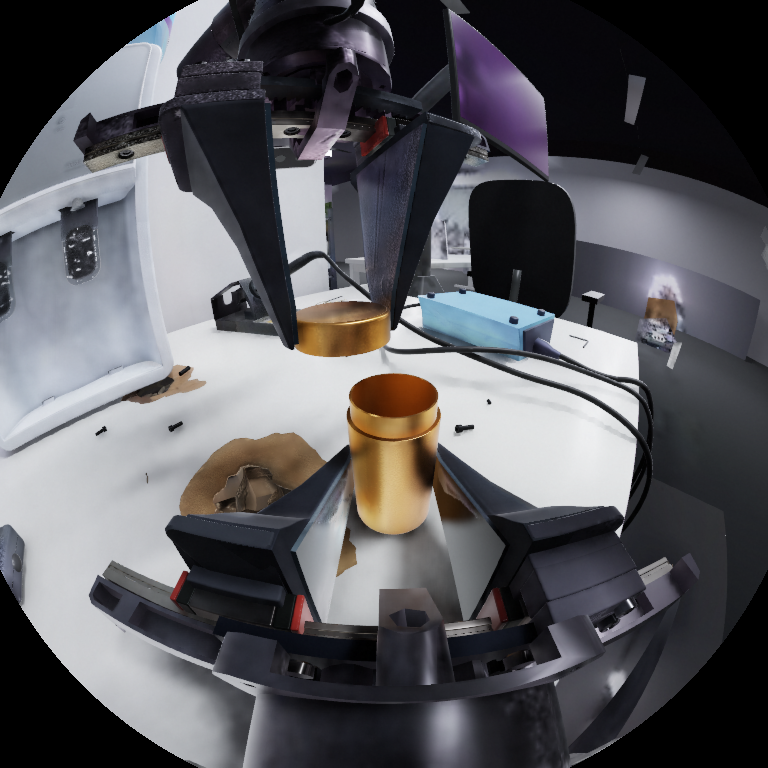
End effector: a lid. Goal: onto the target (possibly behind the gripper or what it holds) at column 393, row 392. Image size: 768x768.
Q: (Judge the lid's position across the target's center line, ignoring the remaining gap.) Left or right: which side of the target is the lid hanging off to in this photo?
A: left
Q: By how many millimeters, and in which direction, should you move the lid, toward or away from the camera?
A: 10.3 mm toward the camera
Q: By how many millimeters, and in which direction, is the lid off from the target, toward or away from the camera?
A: 10.3 mm away from the camera
